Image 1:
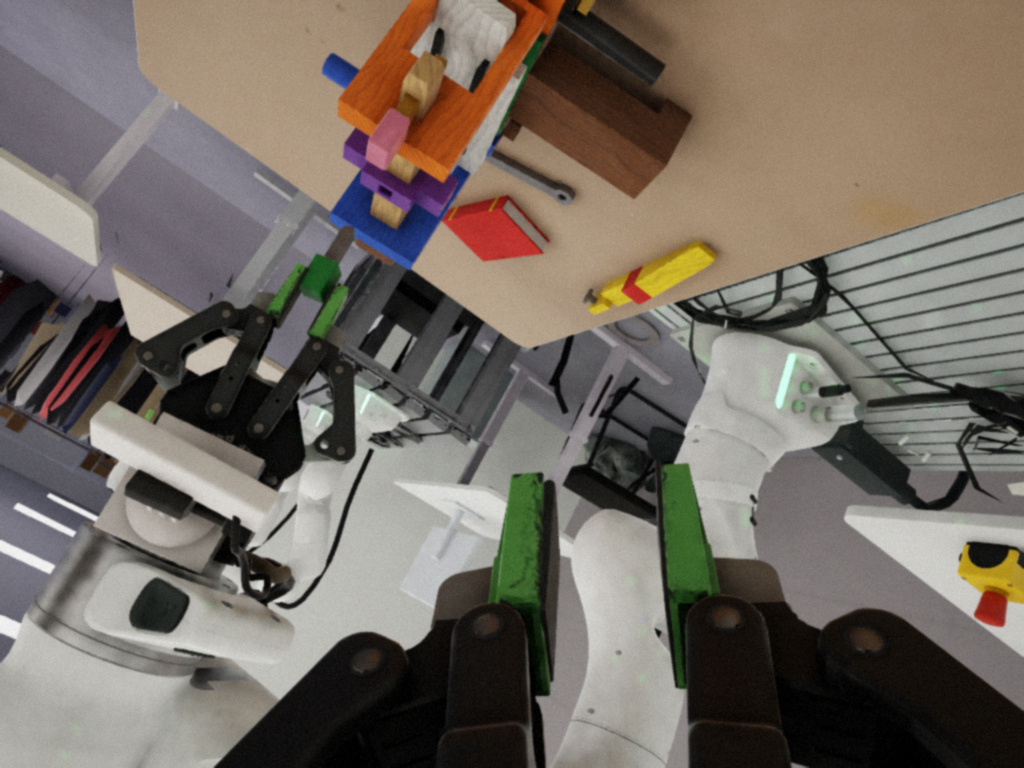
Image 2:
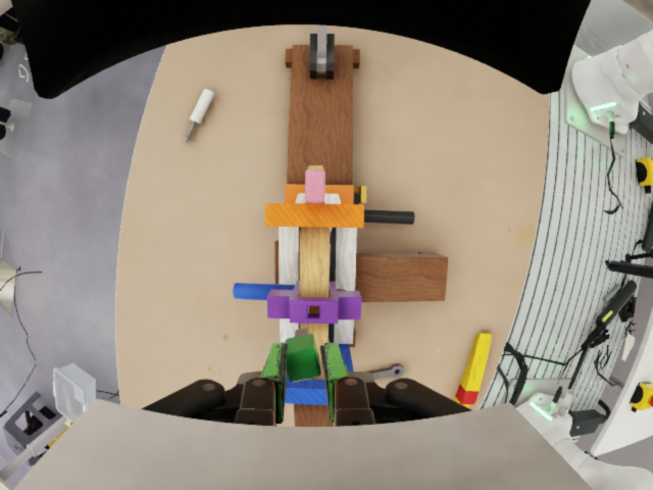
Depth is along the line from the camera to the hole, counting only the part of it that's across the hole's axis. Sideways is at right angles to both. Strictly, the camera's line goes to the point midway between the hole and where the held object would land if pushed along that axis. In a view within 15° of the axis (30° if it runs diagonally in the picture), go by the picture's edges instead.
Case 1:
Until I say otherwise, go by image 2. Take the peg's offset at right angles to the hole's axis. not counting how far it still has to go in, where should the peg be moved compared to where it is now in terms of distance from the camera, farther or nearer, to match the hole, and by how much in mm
nearer, 4 mm
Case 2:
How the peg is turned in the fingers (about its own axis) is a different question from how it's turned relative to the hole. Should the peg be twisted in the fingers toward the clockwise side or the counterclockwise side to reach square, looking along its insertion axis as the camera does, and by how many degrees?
the clockwise side, 14 degrees
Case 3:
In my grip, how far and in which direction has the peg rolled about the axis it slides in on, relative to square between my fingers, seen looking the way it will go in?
14° counterclockwise
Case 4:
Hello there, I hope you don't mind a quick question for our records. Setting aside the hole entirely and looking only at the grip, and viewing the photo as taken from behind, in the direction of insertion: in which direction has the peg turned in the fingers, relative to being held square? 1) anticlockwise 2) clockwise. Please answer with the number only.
1
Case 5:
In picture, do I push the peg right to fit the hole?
Yes
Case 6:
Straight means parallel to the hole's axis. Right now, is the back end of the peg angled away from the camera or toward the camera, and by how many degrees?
Toward the camera, 4 degrees
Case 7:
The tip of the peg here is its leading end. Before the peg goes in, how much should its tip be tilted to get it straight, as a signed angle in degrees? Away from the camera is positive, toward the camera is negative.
-4°
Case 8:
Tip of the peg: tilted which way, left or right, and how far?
3° to the left
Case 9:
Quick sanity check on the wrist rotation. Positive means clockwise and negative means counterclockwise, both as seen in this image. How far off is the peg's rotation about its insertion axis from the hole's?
-14°
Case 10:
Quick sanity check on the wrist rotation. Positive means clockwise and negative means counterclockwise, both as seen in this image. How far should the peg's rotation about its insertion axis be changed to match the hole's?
14°
